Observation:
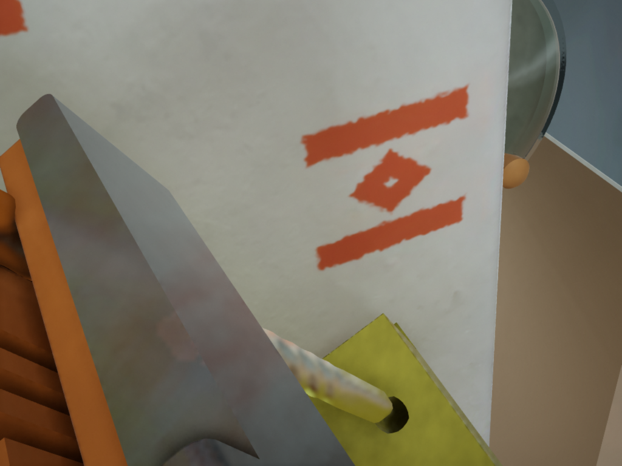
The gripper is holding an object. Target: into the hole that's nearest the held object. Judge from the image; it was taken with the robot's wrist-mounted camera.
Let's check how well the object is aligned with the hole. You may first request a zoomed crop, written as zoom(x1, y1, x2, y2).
zoom(330, 326, 470, 466)
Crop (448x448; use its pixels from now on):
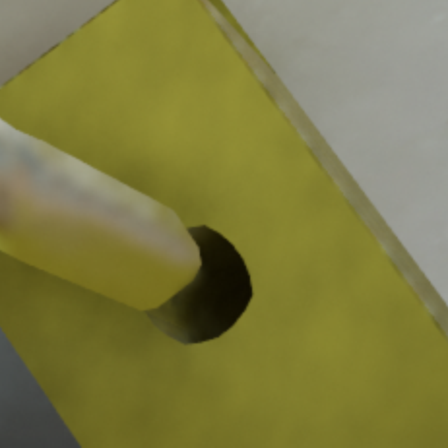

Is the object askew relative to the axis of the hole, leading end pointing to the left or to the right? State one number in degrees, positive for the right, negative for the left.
+5

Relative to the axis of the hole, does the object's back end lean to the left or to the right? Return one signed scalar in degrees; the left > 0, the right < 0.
+5

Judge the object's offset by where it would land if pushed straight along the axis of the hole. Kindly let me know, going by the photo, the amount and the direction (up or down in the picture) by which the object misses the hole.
Down, 1 mm

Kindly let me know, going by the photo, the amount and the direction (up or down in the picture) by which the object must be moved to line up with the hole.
Up, 1 mm

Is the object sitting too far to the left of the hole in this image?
No

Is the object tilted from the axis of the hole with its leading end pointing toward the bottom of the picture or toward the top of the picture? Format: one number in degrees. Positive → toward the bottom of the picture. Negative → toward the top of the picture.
+1

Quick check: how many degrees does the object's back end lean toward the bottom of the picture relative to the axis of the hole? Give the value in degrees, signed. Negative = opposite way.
-1

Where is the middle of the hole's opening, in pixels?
(195, 284)

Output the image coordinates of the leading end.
(155, 258)

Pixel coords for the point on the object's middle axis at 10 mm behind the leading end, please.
(98, 231)

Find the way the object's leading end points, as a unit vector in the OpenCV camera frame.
[0.39, 0.35, 0.85]

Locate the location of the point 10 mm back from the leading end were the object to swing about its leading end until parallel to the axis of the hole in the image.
(113, 234)

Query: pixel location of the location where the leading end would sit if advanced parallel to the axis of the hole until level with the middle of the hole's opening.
(226, 300)

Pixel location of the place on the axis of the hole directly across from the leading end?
(120, 241)
